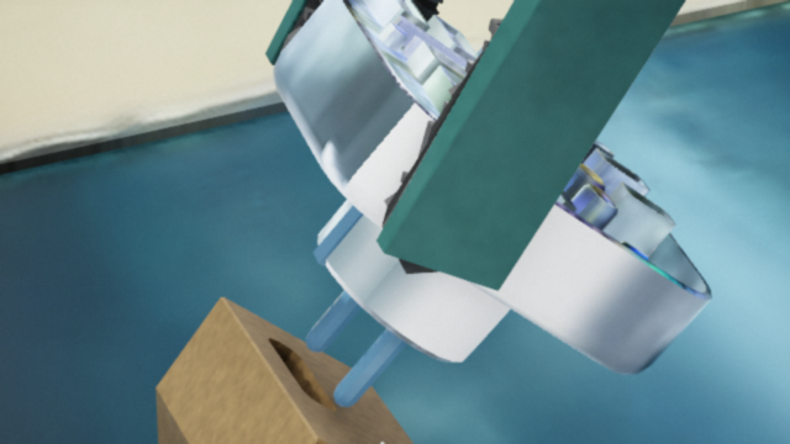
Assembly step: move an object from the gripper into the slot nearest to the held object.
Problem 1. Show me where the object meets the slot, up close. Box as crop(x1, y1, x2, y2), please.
crop(230, 194, 480, 444)
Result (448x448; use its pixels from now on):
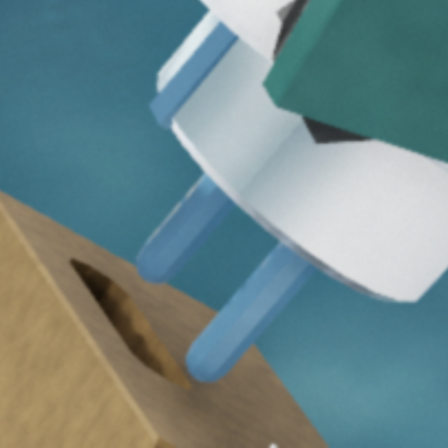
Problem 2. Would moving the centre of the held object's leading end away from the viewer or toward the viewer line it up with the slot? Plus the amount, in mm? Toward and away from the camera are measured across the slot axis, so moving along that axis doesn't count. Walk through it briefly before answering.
Leading end at (169, 325), slot at (129, 322)
Gap along the axis ≈ 3.9 mm
Pushed straight in, it lands at (148, 354)
Its miss has a component of 14.9 px toward the viewer
Scale that way ≈ 2.01 px/mm
Offset = 14.9 / 2.01 = 7.4 mm
Final answer: Away, 7.4 mm
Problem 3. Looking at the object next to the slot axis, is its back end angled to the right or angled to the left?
Right
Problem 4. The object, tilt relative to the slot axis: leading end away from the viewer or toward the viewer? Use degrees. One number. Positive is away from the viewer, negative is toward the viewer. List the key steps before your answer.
Leading end at (169, 325)
20 mm back along its center line: (290, 184)
If it were straight, that would be at (280, 173)
The difference has a component of 2.4 px toward the viewer
At about 1.66 px/mm, that's 2.4 / 1.66 = 1.4 mm
Its back end leans asin(1.4 / 20) = 4° that way, so its leading end points away from the viewer
Final answer: +4
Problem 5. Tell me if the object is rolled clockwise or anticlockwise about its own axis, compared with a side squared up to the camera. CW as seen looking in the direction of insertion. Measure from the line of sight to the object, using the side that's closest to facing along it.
Anticlockwise
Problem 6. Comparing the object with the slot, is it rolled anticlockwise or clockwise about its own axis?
Anticlockwise
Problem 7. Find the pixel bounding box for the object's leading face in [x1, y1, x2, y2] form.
[125, 259, 215, 393]
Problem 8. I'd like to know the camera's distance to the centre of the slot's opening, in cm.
57.6 cm
